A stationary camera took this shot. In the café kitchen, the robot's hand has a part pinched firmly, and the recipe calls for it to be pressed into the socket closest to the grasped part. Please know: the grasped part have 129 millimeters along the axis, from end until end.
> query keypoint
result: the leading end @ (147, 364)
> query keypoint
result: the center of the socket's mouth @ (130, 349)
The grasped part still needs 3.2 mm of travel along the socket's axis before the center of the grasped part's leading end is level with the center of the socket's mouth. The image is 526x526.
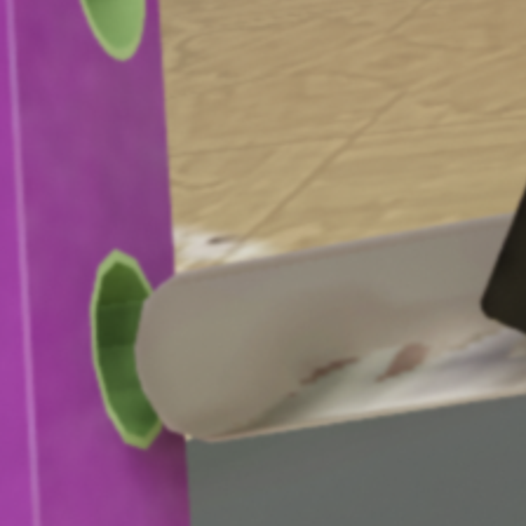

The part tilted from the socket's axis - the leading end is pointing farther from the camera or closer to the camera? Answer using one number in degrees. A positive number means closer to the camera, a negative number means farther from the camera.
-3.6
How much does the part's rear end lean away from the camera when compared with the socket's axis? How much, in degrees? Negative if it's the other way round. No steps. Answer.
-3.6
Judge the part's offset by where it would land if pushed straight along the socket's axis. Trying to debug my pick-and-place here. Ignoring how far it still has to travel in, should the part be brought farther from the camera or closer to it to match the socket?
Farther
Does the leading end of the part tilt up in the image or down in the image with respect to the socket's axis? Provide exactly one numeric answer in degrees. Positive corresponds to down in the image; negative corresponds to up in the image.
1.1
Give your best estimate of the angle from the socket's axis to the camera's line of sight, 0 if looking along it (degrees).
68.2°
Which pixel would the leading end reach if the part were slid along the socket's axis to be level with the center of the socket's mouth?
(122, 367)
